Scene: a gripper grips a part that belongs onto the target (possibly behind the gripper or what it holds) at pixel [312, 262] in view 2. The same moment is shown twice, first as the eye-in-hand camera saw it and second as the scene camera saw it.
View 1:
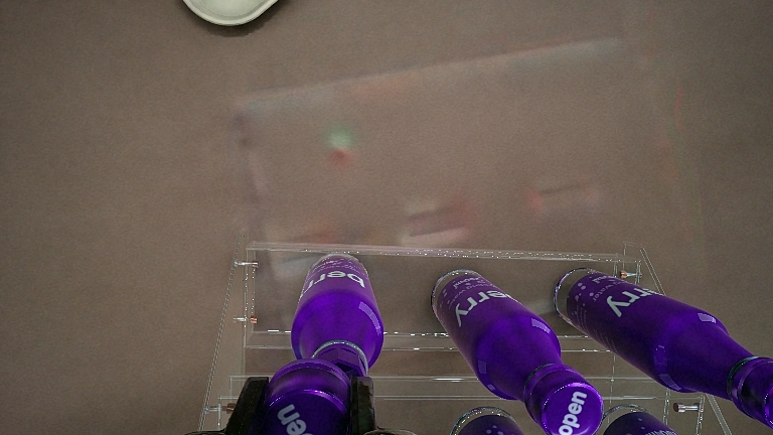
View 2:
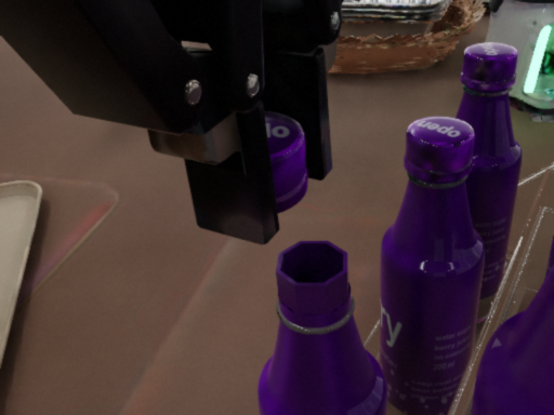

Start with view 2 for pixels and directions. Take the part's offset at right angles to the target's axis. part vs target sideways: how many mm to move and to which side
14.4 mm, right
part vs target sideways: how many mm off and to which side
14.4 mm, left
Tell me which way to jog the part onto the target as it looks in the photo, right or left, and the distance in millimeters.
Right, 14.4 millimeters
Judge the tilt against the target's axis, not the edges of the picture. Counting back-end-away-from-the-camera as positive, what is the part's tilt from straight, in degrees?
-4 degrees
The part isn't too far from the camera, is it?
No, it isn't.
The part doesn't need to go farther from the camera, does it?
Yes, it does.
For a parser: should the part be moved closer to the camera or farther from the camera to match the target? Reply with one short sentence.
It should be moved farther from the camera.
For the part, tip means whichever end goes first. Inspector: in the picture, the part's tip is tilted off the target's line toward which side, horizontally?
Left
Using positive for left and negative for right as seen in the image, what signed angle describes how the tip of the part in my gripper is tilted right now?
3°
